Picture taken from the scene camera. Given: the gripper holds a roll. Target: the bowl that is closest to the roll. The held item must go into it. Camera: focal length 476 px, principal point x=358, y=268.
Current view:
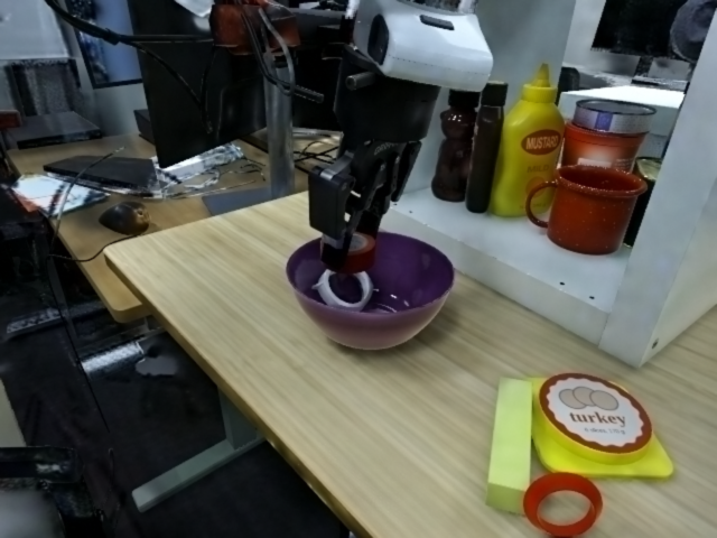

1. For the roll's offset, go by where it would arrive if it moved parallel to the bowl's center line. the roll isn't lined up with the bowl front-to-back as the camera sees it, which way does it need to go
forward, toward the camera

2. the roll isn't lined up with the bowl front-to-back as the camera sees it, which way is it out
back, away from the camera

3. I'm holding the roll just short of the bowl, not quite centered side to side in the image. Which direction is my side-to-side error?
Leftward.

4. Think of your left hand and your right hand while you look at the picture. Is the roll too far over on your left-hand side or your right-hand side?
It's too far over on the left-hand side.

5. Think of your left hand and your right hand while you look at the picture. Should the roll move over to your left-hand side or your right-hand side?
It should move over to the right-hand side.
